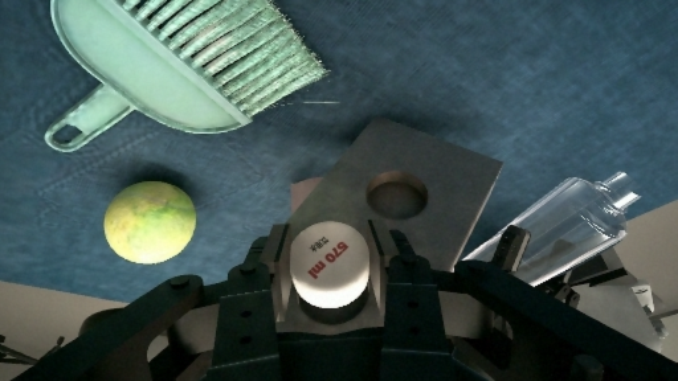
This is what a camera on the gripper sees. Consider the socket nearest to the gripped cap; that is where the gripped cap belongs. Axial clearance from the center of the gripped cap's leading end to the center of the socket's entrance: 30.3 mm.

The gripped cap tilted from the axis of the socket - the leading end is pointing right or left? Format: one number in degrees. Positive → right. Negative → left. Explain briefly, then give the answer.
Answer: Leading end at (330, 272)
10 mm back along its center line: (329, 262)
If it were straight, that would be at (329, 262)
The difference has a component of 0.0 px right
At about 2.45 px/mm, that's 0.0 / 2.45 = 0.0 mm
Its back end leans asin(0.0 / 10) = 0° that way
Answer: 0
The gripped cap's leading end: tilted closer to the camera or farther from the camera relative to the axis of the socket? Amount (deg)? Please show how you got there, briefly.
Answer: Leading end at (330, 272)
10 mm back along its center line: (329, 262)
If it were straight, that would be at (329, 262)
The difference has a component of 0.1 px closer to the camera
At about 2.2 px/mm, that's 0.1 / 2.2 = 0.0 mm
Its back end leans asin(0.0 / 10) = 0° that way
Answer: 0°
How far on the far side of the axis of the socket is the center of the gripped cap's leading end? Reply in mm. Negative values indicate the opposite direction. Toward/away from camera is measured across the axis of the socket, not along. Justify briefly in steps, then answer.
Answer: Leading end at (330, 272), socket at (332, 288)
Gap along the axis ≈ 30.3 mm
Pushed straight in, it lands at (335, 299)
Its miss has a component of 11.5 px closer to the camera
Scale that way ≈ 1.91 px/mm
Offset = 11.5 / 1.91 = 6.0 mm
Answer: -6.0
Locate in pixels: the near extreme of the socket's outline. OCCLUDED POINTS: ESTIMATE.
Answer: (338, 325)
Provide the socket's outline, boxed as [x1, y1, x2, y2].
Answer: [296, 256, 369, 324]
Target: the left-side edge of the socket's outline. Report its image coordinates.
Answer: (296, 295)
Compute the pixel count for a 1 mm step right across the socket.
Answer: 2.0
